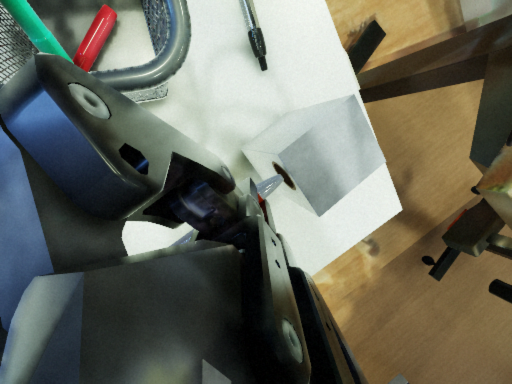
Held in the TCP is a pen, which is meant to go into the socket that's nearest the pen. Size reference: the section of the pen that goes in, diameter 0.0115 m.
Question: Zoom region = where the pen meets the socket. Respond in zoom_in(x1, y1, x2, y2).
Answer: zoom_in(220, 120, 320, 220)
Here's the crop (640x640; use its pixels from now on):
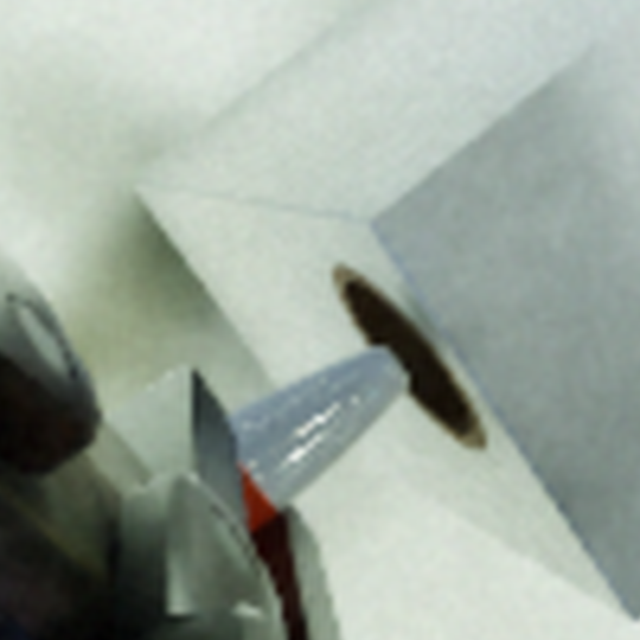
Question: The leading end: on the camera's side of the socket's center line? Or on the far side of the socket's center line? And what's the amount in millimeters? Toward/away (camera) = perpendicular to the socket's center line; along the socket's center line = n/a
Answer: Can't tell exactly from this view: somewhere between 9.0 mm to the camera's side and 2.0 mm to the far side. I'd look again from closer, or from another side.
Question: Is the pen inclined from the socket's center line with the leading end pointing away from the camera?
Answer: no
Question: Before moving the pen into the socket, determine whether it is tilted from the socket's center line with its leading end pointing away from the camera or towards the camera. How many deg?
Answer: towards, 11 deg
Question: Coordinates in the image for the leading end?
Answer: (398, 362)
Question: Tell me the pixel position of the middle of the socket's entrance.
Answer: (407, 358)
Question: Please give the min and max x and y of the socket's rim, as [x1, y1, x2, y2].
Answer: [345, 281, 472, 434]
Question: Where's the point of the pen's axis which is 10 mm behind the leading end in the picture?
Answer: (303, 428)
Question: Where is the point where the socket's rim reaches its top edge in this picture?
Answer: (346, 282)
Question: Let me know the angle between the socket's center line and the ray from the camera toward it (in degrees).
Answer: 77 deg
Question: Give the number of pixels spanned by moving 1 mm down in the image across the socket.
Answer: 11.5
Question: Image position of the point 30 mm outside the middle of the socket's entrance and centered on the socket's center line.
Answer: (137, 576)
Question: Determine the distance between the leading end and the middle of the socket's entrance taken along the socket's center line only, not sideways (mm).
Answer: 0.9 mm
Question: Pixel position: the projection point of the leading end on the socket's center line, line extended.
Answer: (399, 365)
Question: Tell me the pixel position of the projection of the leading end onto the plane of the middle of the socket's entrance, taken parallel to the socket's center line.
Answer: (405, 356)
